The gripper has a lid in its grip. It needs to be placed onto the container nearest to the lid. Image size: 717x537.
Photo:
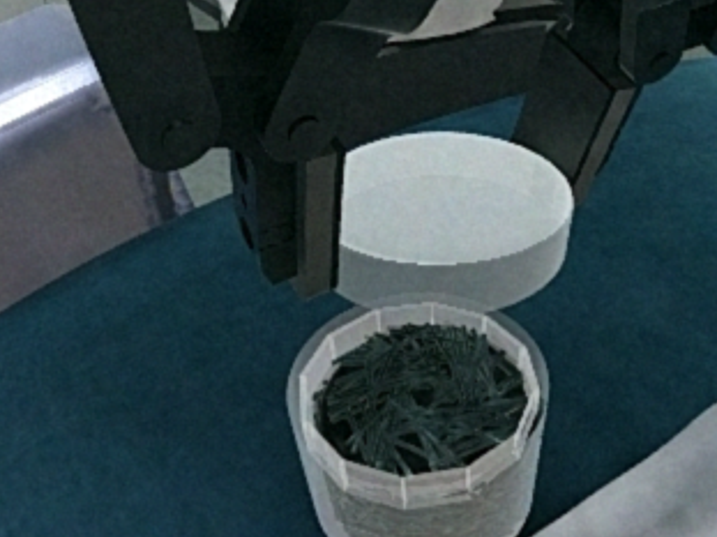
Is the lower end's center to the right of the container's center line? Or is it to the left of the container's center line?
right
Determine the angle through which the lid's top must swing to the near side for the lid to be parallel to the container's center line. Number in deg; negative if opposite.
1
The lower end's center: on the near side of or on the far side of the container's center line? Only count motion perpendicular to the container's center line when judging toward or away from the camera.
far side
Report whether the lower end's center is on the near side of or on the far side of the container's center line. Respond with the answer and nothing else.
far side
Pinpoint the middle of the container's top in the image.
(417, 382)
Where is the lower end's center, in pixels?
(439, 236)
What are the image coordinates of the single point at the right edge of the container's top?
(537, 378)
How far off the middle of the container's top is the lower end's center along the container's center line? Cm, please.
1.28 cm
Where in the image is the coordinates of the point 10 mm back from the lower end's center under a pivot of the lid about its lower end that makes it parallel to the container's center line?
(440, 197)
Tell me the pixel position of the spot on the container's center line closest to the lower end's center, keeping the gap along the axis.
(416, 333)
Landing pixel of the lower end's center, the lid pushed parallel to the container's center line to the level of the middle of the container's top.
(438, 283)
